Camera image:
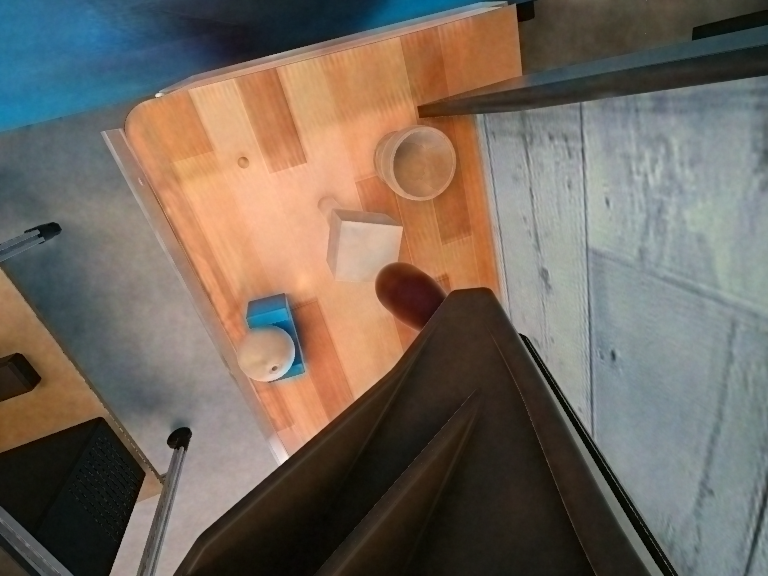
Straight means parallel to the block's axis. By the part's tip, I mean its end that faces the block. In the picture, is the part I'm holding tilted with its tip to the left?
Yes
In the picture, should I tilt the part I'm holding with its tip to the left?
No
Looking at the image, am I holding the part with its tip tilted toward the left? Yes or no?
Yes
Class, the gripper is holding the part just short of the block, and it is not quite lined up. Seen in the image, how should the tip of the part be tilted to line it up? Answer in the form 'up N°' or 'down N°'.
up 3°
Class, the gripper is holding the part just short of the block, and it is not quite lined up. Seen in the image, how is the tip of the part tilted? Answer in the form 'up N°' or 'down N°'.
down 3°
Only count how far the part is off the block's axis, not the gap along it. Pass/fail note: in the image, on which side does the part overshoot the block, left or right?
Right
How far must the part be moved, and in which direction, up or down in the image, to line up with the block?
2 mm up
